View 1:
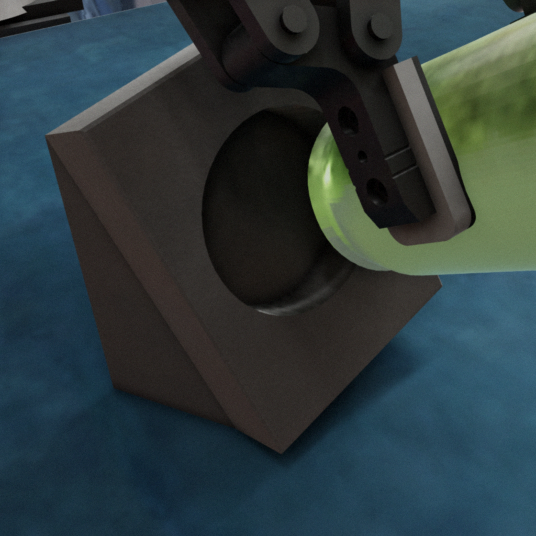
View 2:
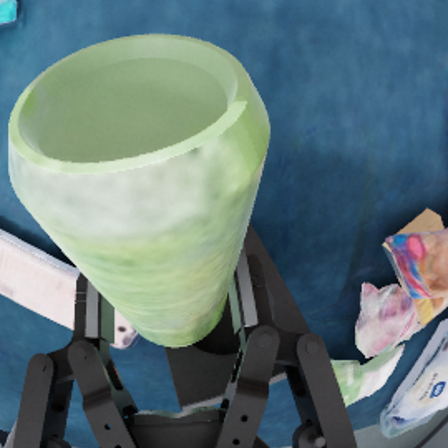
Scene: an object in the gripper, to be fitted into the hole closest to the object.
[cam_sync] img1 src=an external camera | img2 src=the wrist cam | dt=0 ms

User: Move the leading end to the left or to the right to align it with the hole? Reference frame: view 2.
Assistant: right

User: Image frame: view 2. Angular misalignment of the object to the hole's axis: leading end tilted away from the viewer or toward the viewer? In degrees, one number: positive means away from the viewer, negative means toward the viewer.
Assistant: +11

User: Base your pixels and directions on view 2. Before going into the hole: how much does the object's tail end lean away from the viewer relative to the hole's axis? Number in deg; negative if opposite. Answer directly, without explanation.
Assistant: -11

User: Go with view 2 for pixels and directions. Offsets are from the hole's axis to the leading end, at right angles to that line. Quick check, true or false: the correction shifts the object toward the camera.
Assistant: True

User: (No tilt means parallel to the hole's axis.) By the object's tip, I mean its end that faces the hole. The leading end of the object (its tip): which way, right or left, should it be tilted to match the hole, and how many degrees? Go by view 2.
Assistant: Right, 3°

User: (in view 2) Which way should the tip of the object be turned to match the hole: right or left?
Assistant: Right
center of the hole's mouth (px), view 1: [293, 212]
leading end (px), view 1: [380, 185]
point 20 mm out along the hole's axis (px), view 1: [339, 215]
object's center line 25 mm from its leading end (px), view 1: [436, 172]
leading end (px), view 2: [176, 304]
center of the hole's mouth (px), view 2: [225, 307]
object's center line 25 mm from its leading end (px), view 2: [173, 291]
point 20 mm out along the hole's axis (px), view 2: [224, 292]
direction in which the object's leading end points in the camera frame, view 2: [0.12, 0.56, 0.82]
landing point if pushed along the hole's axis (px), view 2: [178, 309]
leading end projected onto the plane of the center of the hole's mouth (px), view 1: [364, 184]
